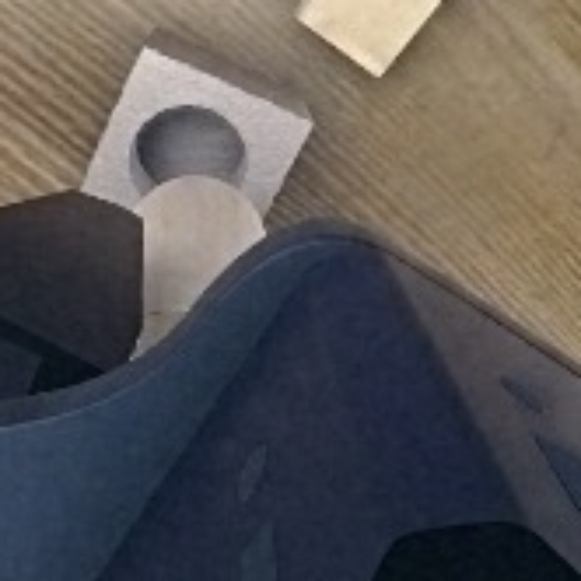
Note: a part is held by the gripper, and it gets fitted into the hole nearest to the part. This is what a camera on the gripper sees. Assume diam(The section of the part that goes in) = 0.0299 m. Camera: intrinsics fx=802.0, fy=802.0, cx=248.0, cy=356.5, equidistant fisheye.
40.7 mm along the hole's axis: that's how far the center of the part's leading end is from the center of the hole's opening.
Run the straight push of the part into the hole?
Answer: No. Tilt the part's tail end 8.5° farther from the camera, pivoting on its leading end. Shift the part 3 mm left and 6 mm closer to the camera. Then push it straight in.
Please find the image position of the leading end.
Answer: [194, 244]
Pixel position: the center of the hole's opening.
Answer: [187, 163]
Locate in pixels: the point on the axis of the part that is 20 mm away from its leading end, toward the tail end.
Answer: [195, 268]
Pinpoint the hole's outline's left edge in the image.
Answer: [128, 158]
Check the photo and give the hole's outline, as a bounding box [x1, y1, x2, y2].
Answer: [128, 105, 247, 218]
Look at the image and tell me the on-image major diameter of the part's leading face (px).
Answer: 139
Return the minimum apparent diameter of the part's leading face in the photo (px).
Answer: 134
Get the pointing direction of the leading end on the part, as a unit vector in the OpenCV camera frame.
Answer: [-0.07, -0.36, 0.93]
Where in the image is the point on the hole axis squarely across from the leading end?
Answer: [181, 215]
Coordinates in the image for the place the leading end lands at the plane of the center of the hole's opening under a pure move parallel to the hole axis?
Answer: [198, 187]
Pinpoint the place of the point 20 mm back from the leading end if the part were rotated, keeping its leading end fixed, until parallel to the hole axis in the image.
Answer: [192, 283]
